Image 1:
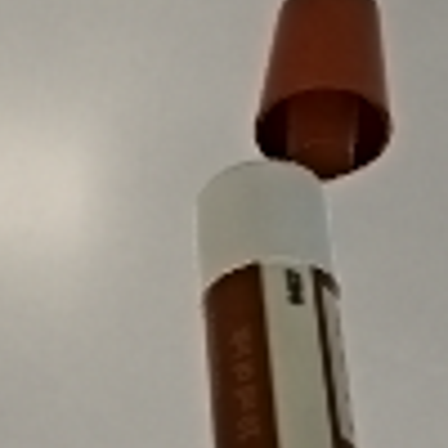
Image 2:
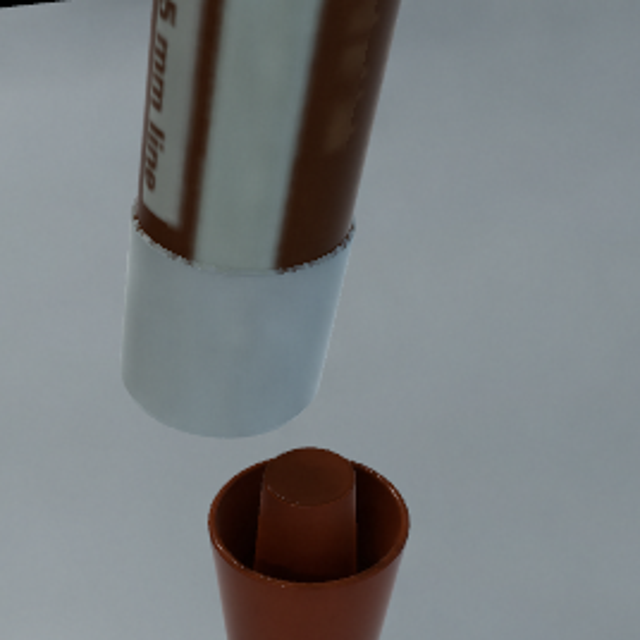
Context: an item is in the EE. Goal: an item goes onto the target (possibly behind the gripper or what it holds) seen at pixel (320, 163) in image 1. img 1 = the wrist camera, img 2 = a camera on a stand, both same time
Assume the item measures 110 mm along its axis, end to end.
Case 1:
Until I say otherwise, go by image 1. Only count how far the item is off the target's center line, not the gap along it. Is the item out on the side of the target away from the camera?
No

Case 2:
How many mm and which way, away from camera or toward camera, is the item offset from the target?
3.2 mm toward the camera.

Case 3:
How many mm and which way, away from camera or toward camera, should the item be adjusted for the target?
3.2 mm away from the camera.

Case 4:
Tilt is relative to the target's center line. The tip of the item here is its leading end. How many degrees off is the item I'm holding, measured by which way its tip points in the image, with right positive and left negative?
-8°

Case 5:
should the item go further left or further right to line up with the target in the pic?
further right

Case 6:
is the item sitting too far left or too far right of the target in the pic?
too far left
